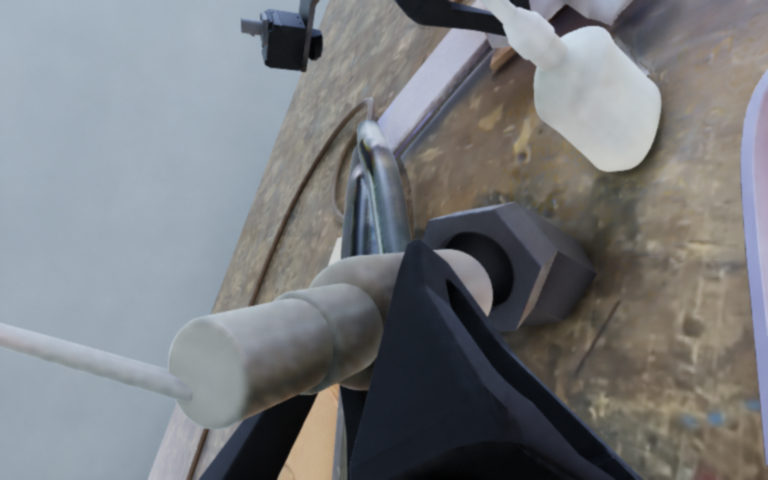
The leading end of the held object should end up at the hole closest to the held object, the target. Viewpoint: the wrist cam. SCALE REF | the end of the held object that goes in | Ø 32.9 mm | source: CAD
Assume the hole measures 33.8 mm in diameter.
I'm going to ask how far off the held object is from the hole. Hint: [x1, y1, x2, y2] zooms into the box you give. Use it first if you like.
[180, 100, 560, 480]
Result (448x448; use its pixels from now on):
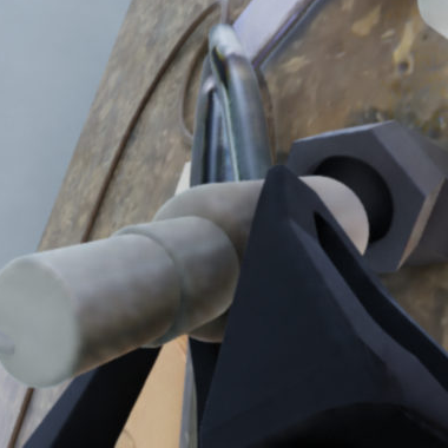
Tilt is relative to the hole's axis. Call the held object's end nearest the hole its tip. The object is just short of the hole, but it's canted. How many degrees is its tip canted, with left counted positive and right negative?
+2°
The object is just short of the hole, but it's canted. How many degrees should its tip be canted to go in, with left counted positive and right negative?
-2°
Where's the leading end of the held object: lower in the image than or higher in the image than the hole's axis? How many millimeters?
Lower, 5 mm
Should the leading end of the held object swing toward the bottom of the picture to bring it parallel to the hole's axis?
No
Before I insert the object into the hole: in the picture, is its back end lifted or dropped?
Lifted
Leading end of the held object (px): (319, 227)
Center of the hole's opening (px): (342, 205)
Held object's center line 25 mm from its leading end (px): (290, 236)
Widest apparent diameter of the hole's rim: 103 px
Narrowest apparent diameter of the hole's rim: 93 px
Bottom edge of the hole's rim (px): (340, 253)
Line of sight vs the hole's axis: 23 degrees
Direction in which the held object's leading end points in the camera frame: [0.45, 0.00, 0.89]
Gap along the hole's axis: 12 mm
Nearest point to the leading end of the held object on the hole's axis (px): (330, 213)
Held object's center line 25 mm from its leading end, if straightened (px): (286, 249)
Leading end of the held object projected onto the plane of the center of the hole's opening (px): (331, 218)
